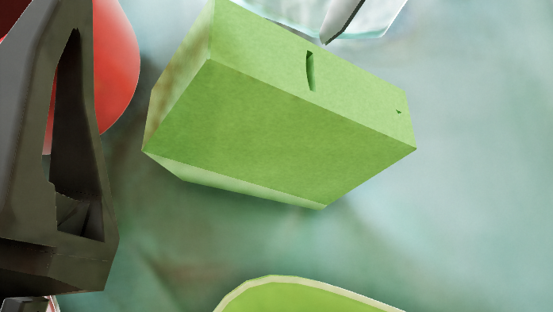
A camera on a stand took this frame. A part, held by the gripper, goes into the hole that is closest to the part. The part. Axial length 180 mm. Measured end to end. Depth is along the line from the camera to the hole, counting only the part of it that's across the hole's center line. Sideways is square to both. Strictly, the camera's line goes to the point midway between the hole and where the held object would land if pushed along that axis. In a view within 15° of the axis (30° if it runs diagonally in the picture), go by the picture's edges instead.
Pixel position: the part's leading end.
(321, 37)
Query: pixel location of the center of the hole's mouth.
(310, 70)
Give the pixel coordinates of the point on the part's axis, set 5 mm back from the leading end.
(331, 23)
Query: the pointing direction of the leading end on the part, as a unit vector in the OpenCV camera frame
[-0.44, 0.52, 0.73]
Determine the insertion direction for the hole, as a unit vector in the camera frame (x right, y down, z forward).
[-0.58, 0.44, 0.68]
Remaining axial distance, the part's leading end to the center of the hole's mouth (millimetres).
13 mm
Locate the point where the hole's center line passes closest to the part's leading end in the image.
(339, 41)
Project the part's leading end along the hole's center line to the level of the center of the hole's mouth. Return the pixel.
(293, 67)
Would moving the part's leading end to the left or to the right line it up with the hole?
Right
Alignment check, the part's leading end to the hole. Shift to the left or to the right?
Right
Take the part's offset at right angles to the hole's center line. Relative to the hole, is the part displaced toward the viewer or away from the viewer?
Toward the viewer
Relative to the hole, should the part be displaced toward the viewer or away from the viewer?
Away from the viewer
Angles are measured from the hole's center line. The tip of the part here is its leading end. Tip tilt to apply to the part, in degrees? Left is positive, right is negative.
+9°
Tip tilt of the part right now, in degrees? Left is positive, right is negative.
-9°
